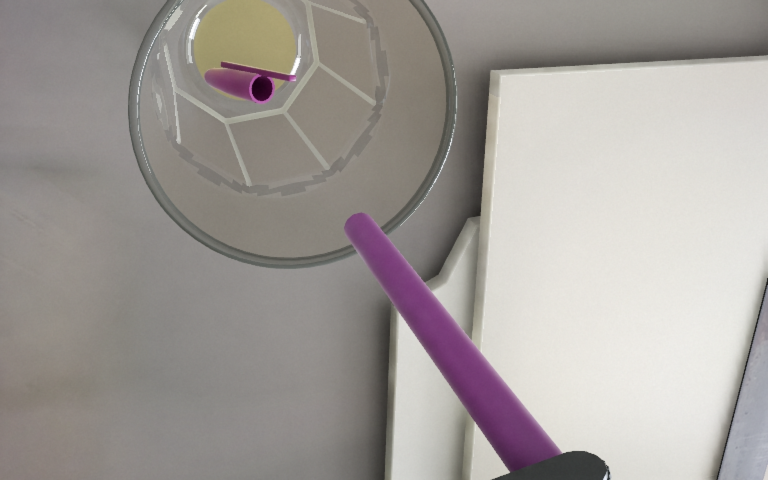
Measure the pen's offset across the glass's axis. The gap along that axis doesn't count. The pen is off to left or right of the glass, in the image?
Right

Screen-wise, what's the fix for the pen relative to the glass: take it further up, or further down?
Take it further up on the screen.

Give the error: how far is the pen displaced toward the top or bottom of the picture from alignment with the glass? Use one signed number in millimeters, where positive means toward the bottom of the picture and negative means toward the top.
+27.6 mm
